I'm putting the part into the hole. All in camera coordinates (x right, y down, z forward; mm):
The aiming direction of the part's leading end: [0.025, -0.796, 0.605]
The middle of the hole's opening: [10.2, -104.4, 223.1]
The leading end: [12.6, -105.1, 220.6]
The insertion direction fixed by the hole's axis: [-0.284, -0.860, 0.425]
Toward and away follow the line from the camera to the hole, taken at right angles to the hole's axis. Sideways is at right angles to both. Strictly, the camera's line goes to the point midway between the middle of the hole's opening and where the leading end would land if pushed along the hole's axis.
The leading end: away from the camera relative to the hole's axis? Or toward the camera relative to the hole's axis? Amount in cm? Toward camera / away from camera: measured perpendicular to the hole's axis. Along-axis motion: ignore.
Toward, 0.15 cm
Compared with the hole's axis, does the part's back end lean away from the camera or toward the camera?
Toward
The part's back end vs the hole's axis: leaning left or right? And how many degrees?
Left, 12°
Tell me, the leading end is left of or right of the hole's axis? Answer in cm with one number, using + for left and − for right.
-0.30
